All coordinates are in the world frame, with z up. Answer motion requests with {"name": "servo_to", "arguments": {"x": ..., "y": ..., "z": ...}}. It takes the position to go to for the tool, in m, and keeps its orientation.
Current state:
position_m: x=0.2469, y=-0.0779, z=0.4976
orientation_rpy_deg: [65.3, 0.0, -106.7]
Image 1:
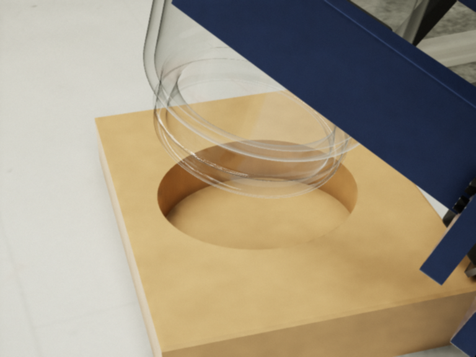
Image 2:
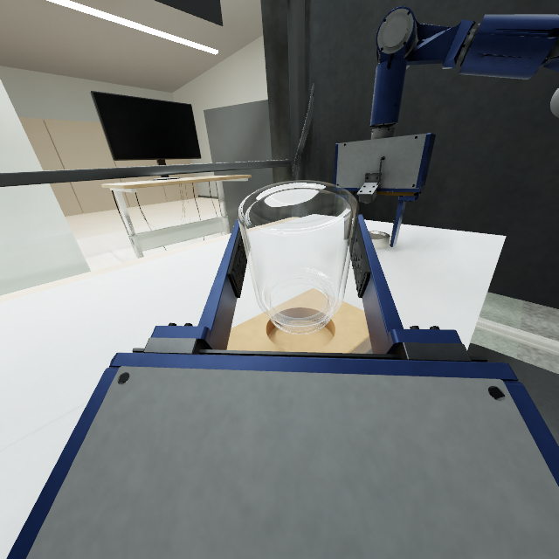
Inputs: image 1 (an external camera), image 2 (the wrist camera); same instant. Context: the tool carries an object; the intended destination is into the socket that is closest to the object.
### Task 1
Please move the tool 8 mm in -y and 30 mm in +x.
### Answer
{"name": "servo_to", "arguments": {"x": 0.2769, "y": -0.0859, "z": 0.4976}}
